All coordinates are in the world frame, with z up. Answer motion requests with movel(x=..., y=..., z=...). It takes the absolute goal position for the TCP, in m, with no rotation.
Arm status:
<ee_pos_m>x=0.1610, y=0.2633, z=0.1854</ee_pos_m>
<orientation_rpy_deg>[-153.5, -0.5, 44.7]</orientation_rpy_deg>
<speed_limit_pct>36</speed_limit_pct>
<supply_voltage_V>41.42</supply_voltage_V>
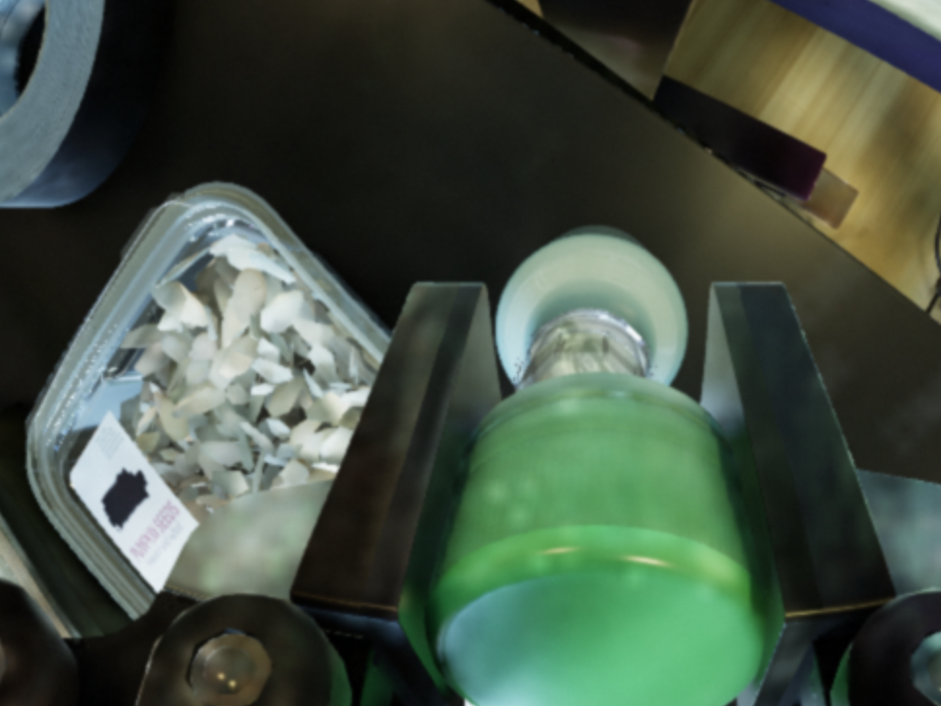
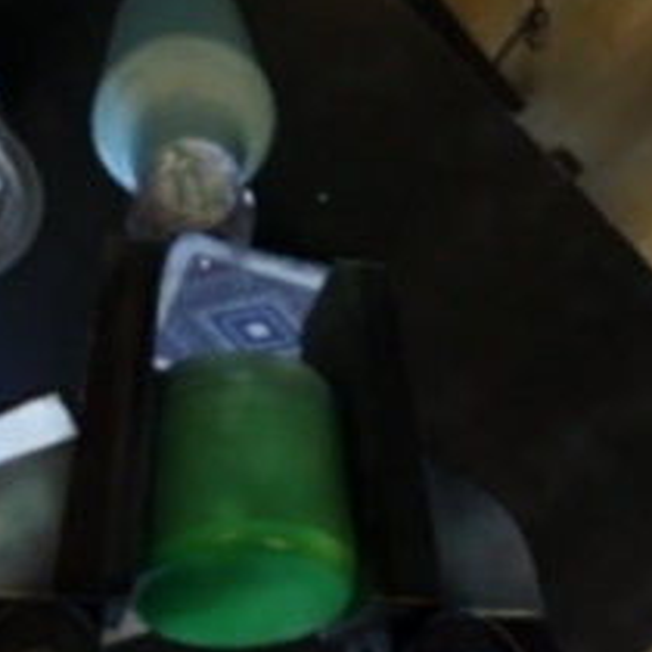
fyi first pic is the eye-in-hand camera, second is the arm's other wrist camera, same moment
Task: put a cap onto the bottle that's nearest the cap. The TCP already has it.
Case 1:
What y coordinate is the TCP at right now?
0.2633 m
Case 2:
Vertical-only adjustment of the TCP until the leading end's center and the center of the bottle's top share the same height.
movel(x=0.1610, y=0.2633, z=0.1488)
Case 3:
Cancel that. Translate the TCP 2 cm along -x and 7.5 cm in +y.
movel(x=0.1410, y=0.3383, z=0.1854)
